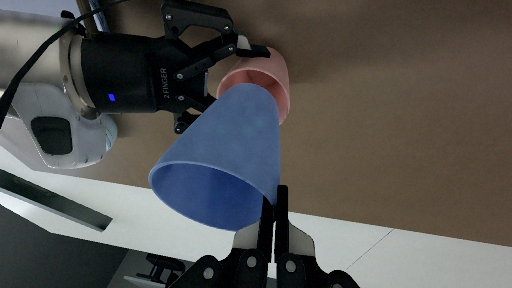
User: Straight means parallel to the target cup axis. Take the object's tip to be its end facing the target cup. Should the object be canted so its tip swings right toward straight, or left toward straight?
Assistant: Left
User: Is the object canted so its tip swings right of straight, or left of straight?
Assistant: Right
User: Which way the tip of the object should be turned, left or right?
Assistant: It should be turned to the left.
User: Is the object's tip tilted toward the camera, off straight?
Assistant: Yes.
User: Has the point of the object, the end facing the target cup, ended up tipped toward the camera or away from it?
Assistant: Toward the camera
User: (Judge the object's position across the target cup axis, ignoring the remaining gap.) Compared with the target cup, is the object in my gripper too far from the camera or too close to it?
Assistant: It's too close to the camera.
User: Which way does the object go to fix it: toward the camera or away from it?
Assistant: Away from the camera, 4.6 mm.
